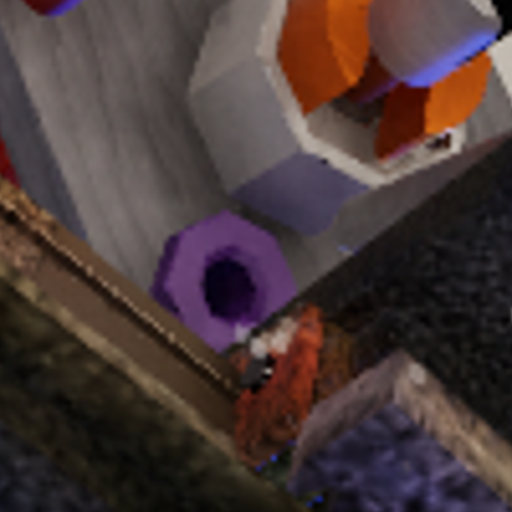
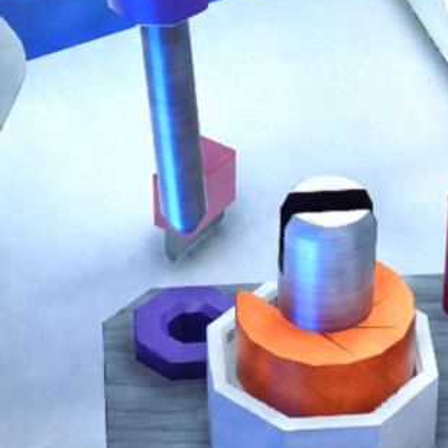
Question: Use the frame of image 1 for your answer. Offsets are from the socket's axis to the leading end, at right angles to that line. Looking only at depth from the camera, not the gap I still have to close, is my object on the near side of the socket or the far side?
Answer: It's on the far side.
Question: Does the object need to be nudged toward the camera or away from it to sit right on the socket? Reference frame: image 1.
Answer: Toward it
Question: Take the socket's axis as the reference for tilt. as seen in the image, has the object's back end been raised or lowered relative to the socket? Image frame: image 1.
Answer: it's been lowered.
